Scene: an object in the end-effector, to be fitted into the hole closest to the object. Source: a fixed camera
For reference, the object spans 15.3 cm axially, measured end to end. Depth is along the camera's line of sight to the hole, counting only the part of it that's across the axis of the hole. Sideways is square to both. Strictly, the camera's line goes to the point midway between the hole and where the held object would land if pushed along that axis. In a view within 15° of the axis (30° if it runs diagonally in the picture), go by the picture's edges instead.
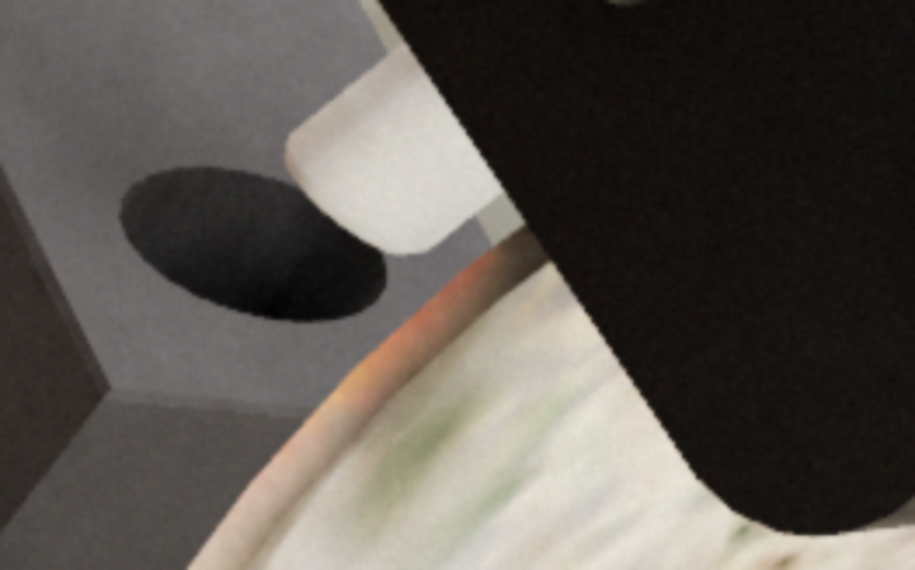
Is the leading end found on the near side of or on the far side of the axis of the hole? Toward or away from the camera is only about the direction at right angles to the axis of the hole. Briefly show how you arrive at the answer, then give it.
Leading end at (348, 202), hole at (255, 244)
Gap along the axis ≈ 6.6 mm
Pushed straight in, it lands at (279, 291)
Its miss has a component of 22.4 px to the near side
Scale that way ≈ 10.49 px/mm
Offset = 22.4 / 10.49 = 2.1 mm
So: Near side
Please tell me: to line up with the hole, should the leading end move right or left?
Left
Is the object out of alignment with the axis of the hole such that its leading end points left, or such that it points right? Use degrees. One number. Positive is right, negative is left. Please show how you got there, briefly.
Leading end at (348, 202)
10 mm back along its center line: (500, 81)
If it were straight, that would be at (454, 64)
The difference has a component of 46.7 px right
At about 20.25 px/mm, that's 46.7 / 20.25 = 2.3 mm
Its tail end leans asin(2.3 / 10) = 13° that way, so its leading end points left
So: -13
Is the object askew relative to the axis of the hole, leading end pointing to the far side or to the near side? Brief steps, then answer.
If it were straight, the object would be seen about 59° from end-on
It's seen about 74° from end-on
Its tail end leans 74 - 59 = 15° to the far side, so its leading end points to the near side
So: Near side
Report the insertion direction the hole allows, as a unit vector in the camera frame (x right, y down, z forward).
[-0.51, 0.64, 0.57]
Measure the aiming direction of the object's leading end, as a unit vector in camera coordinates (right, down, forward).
[-0.75, 0.58, 0.33]
